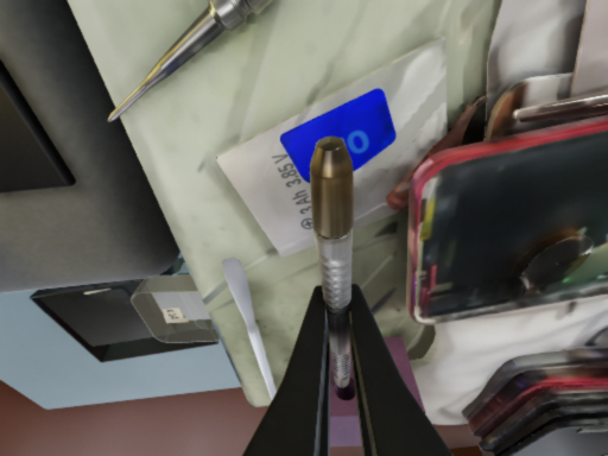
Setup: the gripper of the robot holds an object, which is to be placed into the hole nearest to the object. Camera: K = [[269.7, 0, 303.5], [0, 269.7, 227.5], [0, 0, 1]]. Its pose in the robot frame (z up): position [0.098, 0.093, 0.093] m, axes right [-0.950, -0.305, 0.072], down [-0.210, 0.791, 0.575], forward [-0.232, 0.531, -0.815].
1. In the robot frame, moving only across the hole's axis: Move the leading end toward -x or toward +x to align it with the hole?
-x
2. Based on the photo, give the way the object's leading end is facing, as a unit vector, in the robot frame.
[-0.42, 0.88, -0.20]
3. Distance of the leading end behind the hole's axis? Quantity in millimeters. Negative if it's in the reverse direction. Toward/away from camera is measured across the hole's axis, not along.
1.8
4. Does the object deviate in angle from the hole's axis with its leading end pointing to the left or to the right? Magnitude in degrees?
Left, 1°
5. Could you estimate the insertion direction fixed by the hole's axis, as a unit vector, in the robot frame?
[-0.43, 0.90, 0.00]
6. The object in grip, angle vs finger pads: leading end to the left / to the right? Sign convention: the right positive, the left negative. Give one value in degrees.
0
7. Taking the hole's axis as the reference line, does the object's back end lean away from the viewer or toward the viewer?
Toward
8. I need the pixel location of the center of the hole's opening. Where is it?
[345, 387]
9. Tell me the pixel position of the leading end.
[342, 381]
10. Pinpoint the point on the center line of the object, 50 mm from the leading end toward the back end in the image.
[340, 348]
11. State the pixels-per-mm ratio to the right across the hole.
1.9
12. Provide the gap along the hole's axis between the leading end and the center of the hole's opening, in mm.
2.9 mm
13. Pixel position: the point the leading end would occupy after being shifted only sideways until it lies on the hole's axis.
[345, 385]
